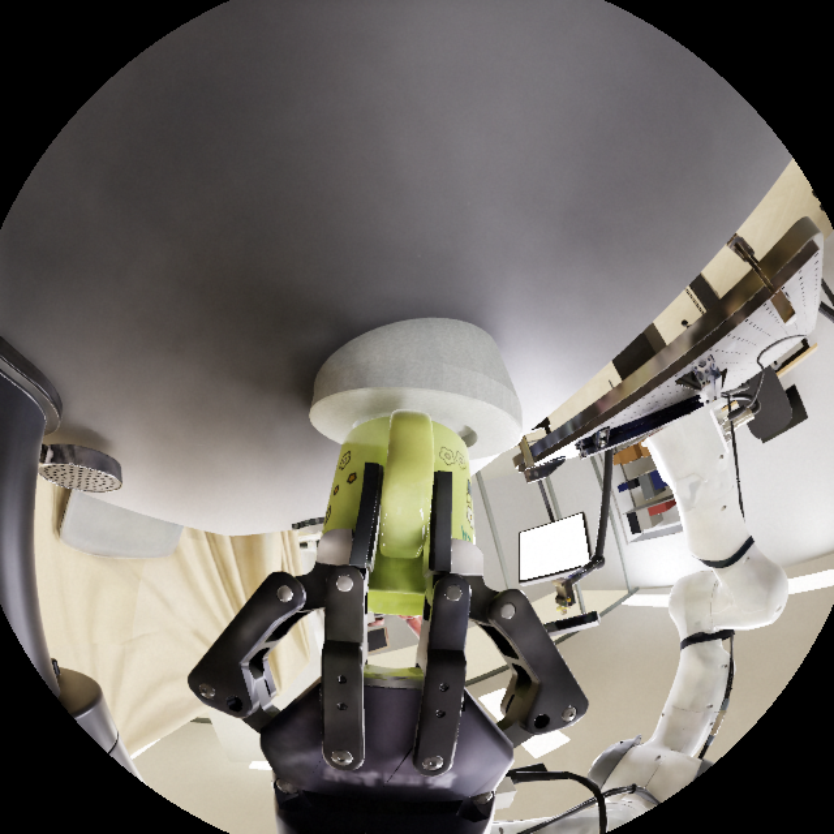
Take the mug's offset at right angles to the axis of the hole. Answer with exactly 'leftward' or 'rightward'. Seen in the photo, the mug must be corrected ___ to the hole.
rightward
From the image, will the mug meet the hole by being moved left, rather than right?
No
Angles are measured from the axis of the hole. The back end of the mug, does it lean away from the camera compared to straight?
No
